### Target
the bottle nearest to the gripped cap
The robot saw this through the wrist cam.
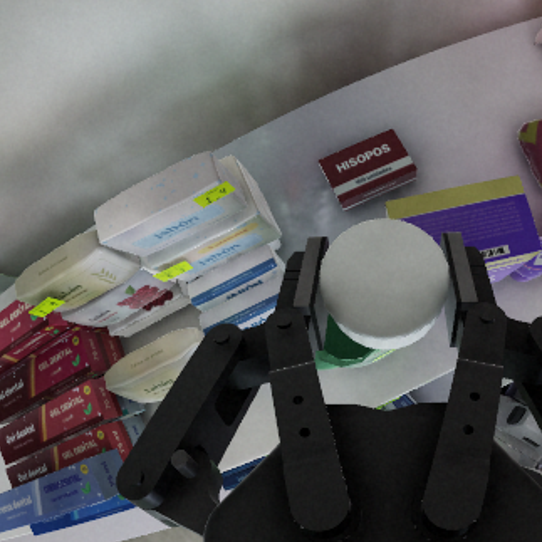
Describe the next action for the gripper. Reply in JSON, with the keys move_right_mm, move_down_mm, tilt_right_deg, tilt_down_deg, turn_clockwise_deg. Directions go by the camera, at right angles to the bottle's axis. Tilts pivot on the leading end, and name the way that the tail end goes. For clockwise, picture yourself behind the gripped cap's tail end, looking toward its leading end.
{"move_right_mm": -19.9, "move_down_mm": 10.2, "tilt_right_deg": 0, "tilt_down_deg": 5, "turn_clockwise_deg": 0}

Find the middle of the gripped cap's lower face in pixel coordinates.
(385, 297)

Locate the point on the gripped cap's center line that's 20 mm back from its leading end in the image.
(385, 286)

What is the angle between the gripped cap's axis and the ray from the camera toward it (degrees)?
11

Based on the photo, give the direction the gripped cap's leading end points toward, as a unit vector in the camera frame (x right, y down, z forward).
[0.09, 0.21, 0.97]

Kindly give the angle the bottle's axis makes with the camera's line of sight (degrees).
7

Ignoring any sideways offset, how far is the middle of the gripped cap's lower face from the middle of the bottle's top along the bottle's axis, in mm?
Can't tell exactly from nearly end-on: about 14 to 35 mm. A look from the side would help.

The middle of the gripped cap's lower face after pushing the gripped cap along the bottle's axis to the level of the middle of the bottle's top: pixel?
(386, 303)
